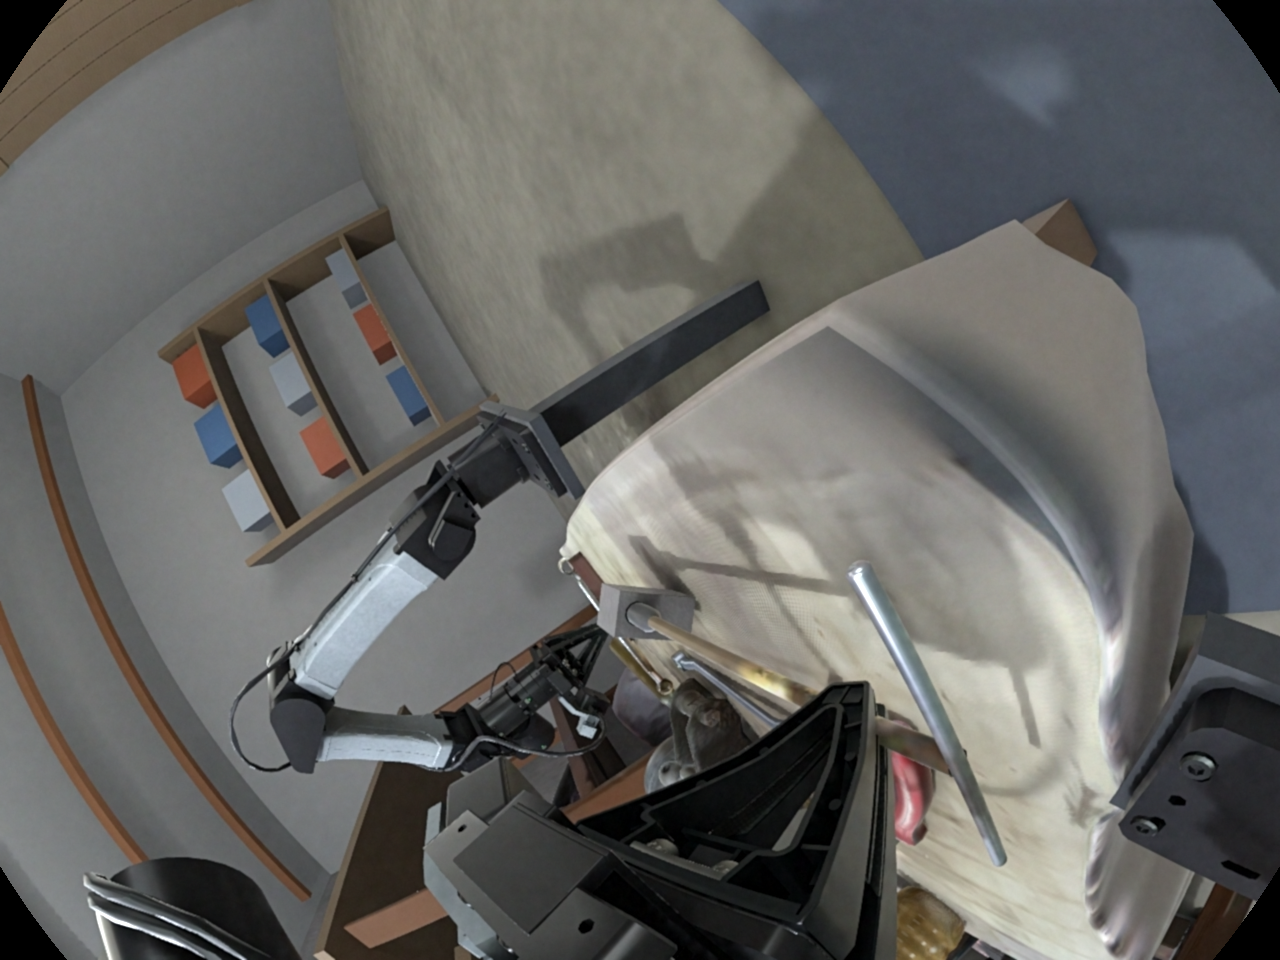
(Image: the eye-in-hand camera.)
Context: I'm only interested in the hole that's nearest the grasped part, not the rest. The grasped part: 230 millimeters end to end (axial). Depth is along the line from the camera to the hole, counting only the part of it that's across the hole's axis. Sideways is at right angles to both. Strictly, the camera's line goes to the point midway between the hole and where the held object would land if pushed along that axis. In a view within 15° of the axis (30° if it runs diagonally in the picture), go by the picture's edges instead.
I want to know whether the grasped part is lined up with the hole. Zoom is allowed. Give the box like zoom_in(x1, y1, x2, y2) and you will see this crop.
zoom_in(580, 560, 680, 660)
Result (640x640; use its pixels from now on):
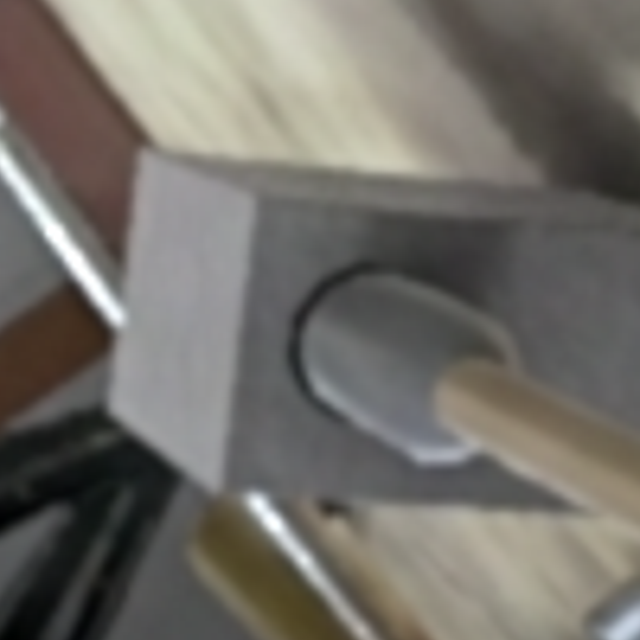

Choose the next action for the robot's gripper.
It's lined up and straight, so guide it straight in.

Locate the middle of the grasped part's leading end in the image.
[371, 344]

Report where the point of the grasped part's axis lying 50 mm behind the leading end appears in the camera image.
[565, 446]

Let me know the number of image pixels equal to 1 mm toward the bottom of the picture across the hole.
10.5

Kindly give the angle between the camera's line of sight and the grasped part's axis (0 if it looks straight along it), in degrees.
21 degrees

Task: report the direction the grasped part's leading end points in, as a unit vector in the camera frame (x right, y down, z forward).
[-0.31, 0.08, 0.95]

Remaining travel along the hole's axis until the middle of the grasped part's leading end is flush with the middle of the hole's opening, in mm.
1 mm

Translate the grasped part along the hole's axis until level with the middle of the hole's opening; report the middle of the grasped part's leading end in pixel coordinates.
[367, 342]

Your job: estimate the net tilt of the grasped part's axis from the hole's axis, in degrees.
1 degree
